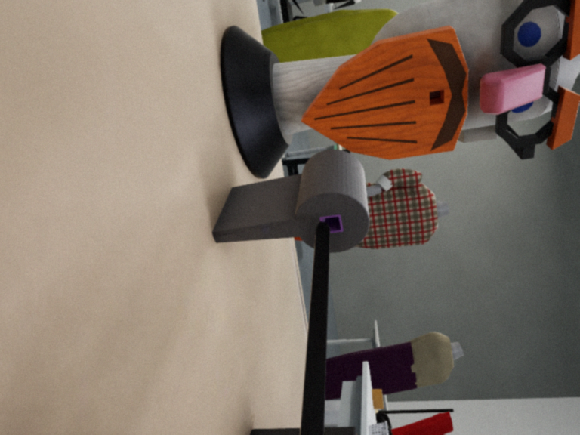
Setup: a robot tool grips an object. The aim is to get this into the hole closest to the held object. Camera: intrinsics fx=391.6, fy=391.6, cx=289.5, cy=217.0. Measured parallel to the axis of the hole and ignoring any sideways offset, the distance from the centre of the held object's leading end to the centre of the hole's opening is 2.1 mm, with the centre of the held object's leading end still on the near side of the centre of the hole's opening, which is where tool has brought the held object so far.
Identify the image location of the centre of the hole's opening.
x=331, y=224
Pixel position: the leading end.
x=323, y=223
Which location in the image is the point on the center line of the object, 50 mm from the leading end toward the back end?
x=318, y=311
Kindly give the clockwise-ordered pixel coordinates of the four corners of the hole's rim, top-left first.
x=321, y=218, x=338, y=216, x=341, y=230, x=324, y=232
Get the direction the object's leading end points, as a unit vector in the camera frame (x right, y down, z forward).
[0.10, -0.59, 0.80]
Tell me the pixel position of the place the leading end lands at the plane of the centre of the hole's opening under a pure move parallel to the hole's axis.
x=323, y=221
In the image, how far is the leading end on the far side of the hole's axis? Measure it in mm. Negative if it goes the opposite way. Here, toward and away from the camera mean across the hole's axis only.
-1.5
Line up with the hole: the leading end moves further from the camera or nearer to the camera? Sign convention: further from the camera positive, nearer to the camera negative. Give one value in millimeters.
1.5
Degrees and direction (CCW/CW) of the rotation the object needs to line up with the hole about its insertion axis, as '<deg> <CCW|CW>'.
16 CCW
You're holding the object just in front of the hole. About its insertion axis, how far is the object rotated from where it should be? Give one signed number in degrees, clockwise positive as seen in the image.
+16°
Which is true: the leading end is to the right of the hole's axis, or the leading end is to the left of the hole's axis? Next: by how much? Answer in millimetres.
Left, 3.8 mm
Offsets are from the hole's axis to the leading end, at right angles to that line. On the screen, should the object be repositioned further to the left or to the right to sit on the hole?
It should be repositioned further to the right.
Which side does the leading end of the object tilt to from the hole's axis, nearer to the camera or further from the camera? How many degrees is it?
Nearer, 1°
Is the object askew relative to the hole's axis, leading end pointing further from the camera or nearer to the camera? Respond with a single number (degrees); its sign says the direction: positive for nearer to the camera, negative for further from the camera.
1
